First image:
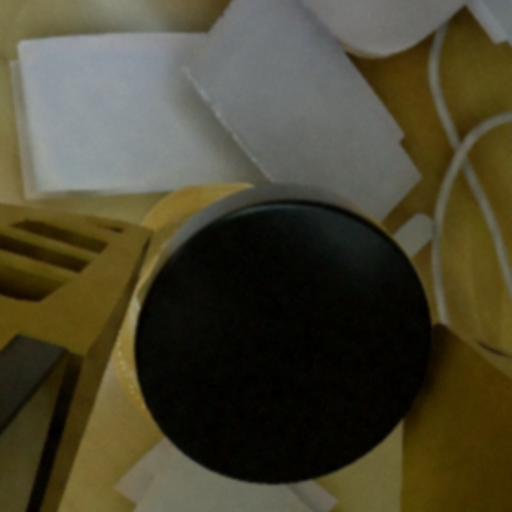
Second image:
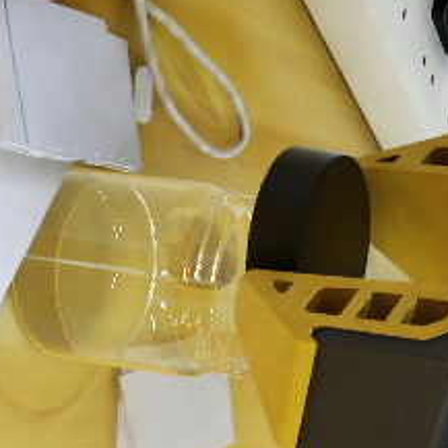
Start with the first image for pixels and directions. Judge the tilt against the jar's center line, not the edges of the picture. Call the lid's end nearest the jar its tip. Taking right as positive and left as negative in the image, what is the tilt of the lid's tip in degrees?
2°
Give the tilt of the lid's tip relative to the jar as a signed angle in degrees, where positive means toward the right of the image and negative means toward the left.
+2°
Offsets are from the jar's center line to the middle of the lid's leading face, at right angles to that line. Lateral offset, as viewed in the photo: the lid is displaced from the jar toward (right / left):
Right
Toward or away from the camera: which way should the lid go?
Away from the camera
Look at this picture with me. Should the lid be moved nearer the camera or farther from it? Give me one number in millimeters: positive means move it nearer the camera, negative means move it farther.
-5.6 mm
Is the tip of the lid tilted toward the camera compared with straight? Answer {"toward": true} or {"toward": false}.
{"toward": true}
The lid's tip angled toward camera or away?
toward
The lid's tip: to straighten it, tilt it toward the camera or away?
Away, by 2°.
